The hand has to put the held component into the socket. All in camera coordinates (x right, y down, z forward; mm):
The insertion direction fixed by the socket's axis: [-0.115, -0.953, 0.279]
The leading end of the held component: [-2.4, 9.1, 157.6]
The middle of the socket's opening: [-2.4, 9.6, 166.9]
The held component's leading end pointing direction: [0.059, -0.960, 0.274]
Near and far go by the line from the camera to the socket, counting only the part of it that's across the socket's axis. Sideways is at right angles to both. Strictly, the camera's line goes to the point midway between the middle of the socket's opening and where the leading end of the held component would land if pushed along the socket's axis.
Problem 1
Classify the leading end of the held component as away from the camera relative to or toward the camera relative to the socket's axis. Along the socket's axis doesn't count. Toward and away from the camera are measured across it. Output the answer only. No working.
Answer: Toward
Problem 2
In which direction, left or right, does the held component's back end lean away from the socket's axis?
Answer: Left
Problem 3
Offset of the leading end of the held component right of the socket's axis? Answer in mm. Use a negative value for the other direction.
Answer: -0.1
